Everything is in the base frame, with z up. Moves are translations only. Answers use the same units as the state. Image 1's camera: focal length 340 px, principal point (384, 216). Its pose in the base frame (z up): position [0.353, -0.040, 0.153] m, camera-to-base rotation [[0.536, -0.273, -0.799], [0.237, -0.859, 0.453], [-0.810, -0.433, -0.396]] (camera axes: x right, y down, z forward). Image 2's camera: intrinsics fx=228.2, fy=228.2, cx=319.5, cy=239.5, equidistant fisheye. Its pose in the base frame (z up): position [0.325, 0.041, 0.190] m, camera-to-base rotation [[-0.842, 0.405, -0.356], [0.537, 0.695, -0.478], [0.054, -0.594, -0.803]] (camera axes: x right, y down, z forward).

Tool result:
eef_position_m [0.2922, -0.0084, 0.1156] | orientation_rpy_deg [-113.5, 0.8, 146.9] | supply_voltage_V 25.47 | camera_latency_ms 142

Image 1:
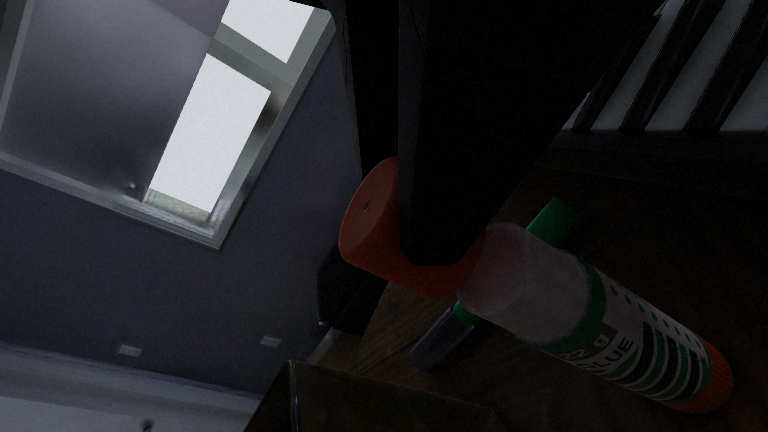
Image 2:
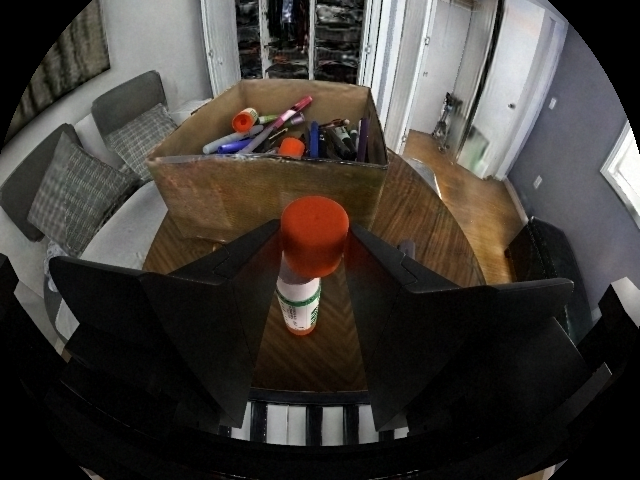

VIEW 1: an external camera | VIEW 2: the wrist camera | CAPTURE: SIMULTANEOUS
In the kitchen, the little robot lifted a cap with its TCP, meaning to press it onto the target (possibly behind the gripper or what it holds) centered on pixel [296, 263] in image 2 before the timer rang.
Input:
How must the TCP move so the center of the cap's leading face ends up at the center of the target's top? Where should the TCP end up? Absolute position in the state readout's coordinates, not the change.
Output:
[0.2991, -0.0113, 0.1077]
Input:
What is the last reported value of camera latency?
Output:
142 ms
